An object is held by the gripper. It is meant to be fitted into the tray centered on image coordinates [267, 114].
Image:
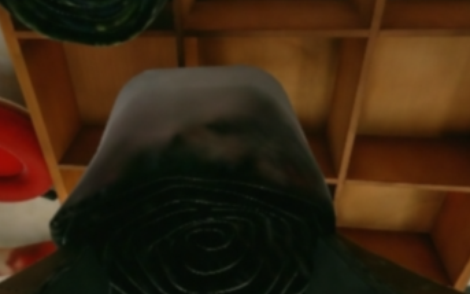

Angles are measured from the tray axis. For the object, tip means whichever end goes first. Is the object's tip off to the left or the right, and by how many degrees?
The left, 7°

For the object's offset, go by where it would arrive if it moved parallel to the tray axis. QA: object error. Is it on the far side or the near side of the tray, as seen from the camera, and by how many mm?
Far side, 5.4 mm

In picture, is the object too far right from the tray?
No

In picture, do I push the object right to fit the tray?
Yes

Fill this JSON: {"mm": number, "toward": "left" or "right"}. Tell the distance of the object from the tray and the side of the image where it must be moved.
{"mm": 30.9, "toward": "right"}
